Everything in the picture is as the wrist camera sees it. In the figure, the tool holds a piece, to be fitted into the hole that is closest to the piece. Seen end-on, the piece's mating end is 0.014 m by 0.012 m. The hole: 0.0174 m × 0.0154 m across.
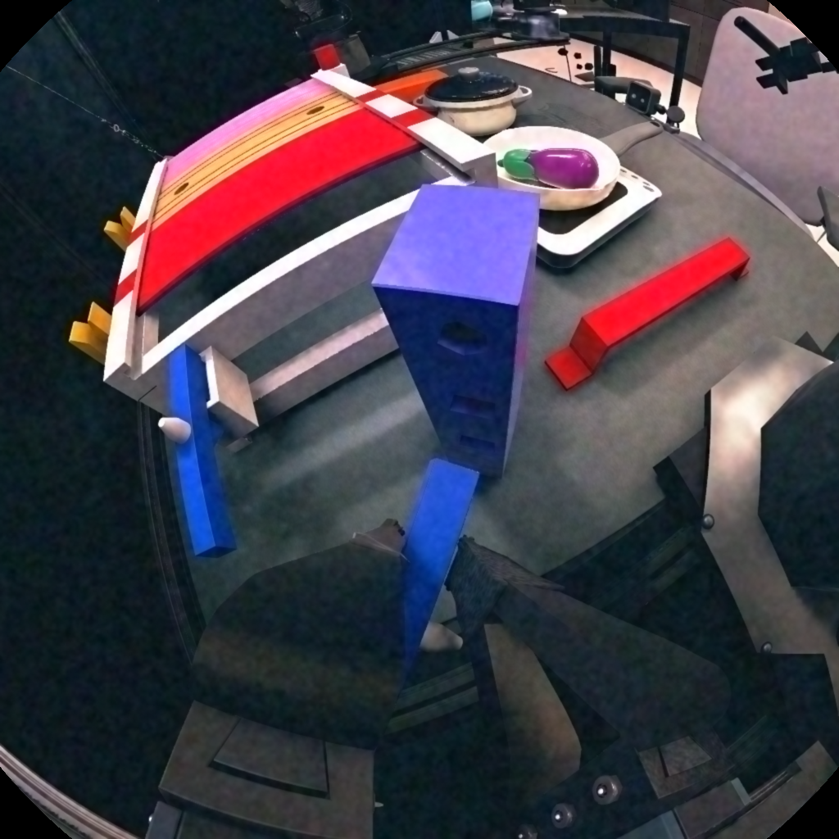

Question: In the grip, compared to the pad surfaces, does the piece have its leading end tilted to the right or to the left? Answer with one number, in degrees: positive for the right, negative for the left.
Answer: 3
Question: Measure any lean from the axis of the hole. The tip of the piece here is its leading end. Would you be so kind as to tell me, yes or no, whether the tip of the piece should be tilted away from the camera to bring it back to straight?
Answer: Yes
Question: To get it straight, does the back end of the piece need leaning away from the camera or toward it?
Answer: Toward the camera
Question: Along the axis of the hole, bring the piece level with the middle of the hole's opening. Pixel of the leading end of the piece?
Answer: (474, 395)
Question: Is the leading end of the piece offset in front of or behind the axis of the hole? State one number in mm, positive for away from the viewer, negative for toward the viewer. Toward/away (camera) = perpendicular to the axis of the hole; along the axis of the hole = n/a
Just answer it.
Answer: -10.4
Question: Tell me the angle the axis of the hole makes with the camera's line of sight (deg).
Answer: 69 degrees
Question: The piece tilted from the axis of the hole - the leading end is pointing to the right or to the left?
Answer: right
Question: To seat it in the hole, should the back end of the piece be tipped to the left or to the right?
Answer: right
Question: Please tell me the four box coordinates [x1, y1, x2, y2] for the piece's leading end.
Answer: [430, 457, 480, 473]
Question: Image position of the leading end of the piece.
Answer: (454, 466)
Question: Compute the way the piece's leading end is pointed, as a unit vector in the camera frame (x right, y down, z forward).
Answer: [0.32, -0.93, 0.19]
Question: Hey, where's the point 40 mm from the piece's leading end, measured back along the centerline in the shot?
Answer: (412, 589)
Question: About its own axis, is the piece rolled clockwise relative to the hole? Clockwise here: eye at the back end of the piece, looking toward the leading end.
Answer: yes
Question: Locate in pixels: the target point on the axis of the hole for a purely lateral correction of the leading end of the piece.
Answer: (452, 472)
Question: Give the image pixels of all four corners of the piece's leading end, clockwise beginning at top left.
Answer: (430, 459), (435, 457), (480, 472), (470, 473)
